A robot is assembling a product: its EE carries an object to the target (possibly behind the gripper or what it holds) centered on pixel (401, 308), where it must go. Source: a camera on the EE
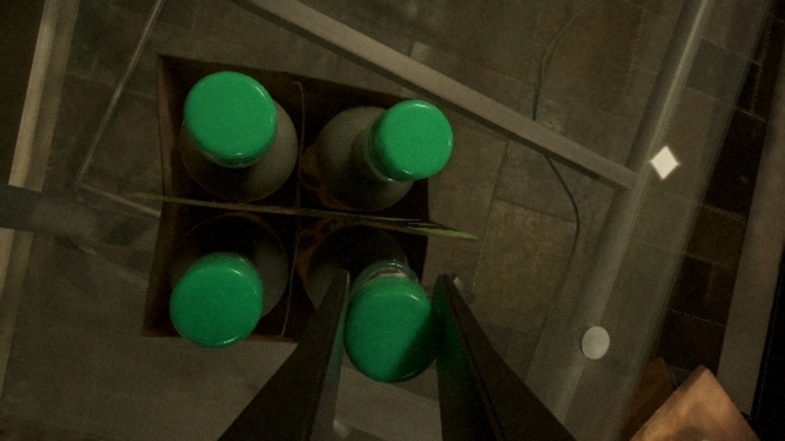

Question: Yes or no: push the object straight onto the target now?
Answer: No. Tilt the object's tail end 14 degrees right, pivoting on its leading end. Move the object 8 mm right. Then push it straight on.
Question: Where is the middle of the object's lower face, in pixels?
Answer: (390, 320)
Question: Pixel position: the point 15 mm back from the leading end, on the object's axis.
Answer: (392, 335)
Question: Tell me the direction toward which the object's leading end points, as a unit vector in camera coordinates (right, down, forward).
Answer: [-0.04, -0.04, 1.00]
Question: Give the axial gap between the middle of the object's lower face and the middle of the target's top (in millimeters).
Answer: 16 mm
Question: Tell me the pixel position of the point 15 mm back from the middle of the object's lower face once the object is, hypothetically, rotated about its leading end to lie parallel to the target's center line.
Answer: (406, 334)
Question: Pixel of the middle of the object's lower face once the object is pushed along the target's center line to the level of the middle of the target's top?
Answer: (376, 307)
